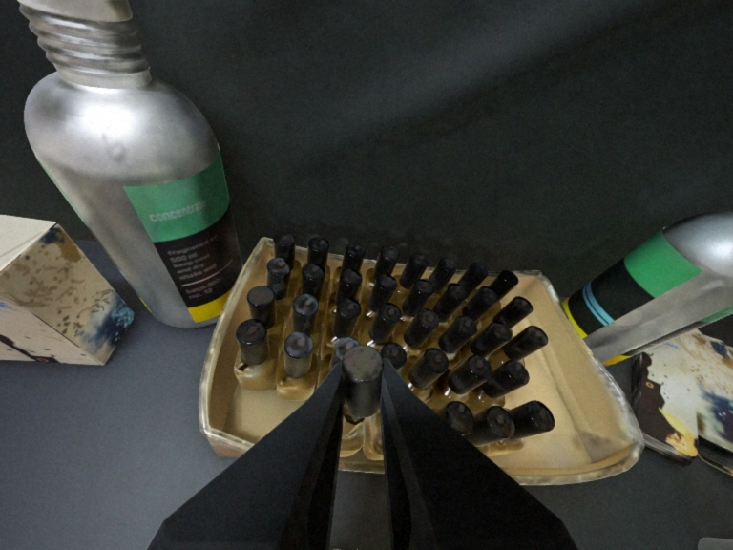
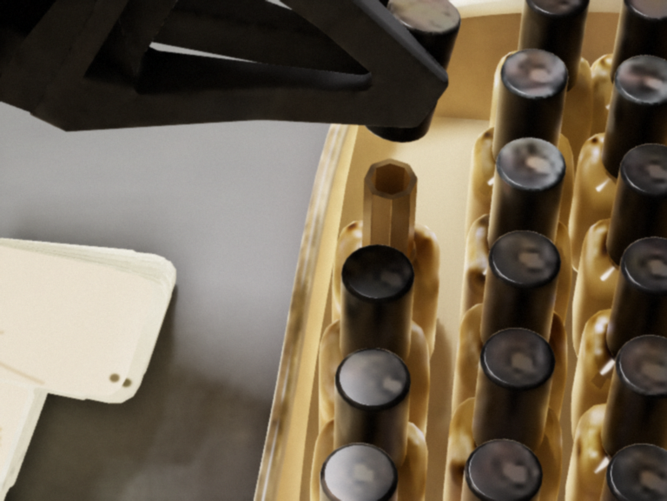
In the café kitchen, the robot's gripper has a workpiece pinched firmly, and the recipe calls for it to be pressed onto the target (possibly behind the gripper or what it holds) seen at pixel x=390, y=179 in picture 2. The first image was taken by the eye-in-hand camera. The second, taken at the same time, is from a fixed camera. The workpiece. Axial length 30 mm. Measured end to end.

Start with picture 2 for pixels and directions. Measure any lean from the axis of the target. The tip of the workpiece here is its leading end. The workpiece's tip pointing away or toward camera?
toward

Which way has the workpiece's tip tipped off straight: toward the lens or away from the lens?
Toward the lens, by 12.1°.

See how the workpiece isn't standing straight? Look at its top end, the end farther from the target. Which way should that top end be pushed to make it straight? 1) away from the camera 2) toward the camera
2

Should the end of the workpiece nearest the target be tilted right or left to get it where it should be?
right

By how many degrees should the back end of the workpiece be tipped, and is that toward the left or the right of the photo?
10.8°, toward the left.
